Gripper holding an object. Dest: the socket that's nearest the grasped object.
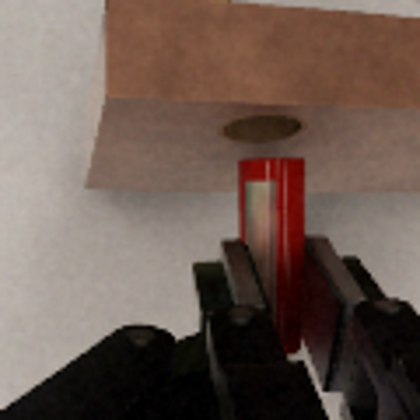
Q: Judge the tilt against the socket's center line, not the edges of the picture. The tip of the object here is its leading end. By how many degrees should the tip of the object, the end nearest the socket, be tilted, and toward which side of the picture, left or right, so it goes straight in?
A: 2.8° to the left
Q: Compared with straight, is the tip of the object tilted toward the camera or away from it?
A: The tip is tilted 15.1° toward the camera.
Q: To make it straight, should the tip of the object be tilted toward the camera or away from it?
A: The tip should be tilted 15.1° away from the camera.
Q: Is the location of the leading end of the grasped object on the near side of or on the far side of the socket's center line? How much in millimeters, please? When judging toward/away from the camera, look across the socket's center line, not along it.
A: Hard to tell from this view: probably between 2 mm to the far side and 13 mm to the far side. I'd look again from closer, or from another side.
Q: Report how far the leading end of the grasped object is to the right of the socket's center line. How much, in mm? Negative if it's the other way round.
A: 2
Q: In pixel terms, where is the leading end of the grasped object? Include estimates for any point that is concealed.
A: (271,158)
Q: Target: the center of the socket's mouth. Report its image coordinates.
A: (262,129)
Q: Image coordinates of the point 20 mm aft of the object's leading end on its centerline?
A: (271,243)
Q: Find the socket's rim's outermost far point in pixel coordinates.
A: (263,141)
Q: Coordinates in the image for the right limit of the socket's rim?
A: (301,126)
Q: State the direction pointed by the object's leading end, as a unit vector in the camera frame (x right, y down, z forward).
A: [-0.01, -1.00, 0.08]
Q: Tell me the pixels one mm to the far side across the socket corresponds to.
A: 1.4
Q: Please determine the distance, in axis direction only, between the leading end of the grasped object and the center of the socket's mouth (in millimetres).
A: 4
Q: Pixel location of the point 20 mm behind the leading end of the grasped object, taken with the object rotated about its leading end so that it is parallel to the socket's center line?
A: (276,242)
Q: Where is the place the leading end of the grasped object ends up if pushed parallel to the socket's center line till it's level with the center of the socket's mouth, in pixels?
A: (269,141)
